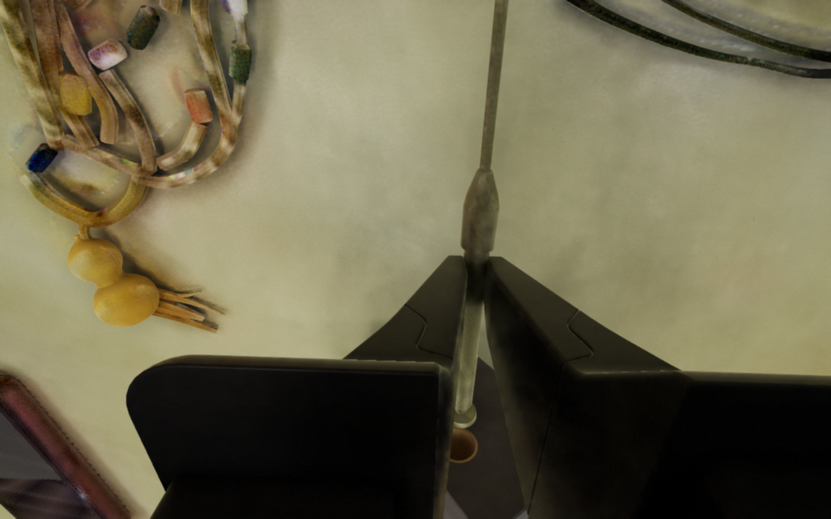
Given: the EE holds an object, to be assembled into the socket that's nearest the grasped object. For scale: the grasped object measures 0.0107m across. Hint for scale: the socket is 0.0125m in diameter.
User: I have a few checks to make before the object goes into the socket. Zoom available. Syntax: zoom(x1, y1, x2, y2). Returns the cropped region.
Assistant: zoom(370, 320, 560, 510)
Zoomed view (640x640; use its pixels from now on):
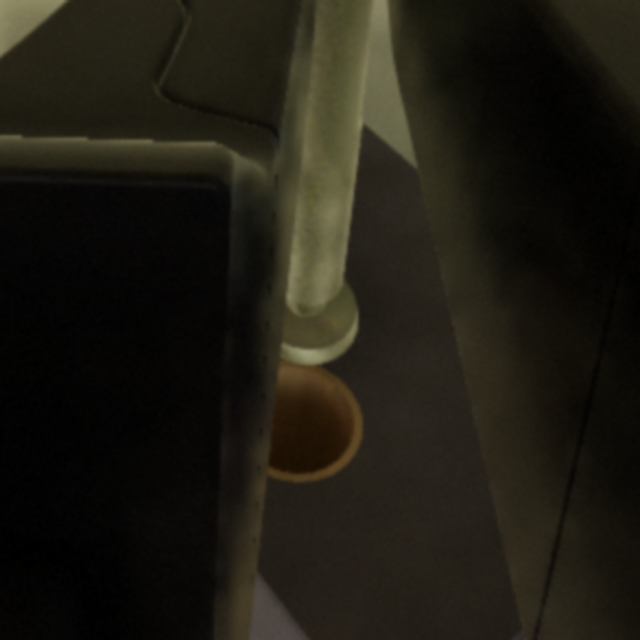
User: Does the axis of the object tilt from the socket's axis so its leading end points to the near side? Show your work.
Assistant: Leading end at (303, 327)
30 mm back along its center line: (323, 125)
If it were straight, that would be at (322, 105)
The difference has a component of 19.2 px to the near side
At about 7.73 px/mm, that's 19.2 / 7.73 = 2.5 mm
Its rear end leans asin(2.5 / 30) = 5° that way, so its leading end points to the far side
=> no
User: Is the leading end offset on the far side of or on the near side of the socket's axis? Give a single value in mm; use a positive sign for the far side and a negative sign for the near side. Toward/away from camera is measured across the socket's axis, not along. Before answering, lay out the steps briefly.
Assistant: Leading end at (303, 327), socket at (294, 418)
Gap along the axis ≈ 12.5 mm
Pushed straight in, it lands at (296, 406)
Its miss has a component of 12.6 px to the far side
Scale that way ≈ 8.32 px/mm
Offset = 12.6 / 8.32 = 1.5 mm
=> 1.5
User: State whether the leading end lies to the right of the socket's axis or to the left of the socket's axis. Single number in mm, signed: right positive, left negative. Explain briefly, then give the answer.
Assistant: Leading end at (303, 327), socket at (294, 418)
Gap along the axis ≈ 12.5 mm
Pushed straight in, it lands at (296, 406)
Its miss has a component of 1.4 px right
Scale that way ≈ 9.57 px/mm
Offset = 1.4 / 9.57 = 0.1 mm
=> 0.1
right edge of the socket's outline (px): (354, 427)
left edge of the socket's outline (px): (234, 409)
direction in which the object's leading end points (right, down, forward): [0.00, 0.82, 0.57]
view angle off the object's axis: 34°
